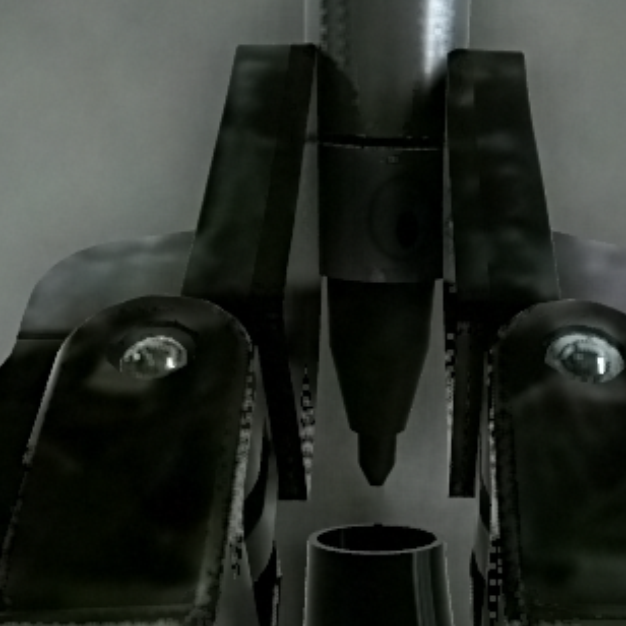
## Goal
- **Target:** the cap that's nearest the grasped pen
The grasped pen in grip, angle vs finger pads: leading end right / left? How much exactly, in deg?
Left, 1°
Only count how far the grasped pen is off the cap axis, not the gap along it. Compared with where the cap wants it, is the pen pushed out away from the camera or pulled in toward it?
Pulled in
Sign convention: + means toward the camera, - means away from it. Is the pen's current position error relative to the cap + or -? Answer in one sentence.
The error is +.
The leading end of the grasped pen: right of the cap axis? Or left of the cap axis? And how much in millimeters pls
Left, 0.1 mm
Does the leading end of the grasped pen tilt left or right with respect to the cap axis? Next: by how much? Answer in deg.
Left, 1°
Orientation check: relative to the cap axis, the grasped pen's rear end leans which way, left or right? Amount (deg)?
Right, 1°
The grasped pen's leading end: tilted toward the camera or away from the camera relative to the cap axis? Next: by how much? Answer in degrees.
Away, 13°
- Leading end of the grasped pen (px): (376, 486)
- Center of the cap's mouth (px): (376, 538)
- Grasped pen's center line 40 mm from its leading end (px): (385, 98)
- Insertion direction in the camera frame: [-0.01, 1.00, 0.10]
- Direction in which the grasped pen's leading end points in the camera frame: [-0.04, 0.95, 0.31]
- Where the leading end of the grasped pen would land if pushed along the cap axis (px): (375, 553)
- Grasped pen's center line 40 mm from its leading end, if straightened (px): (378, 104)
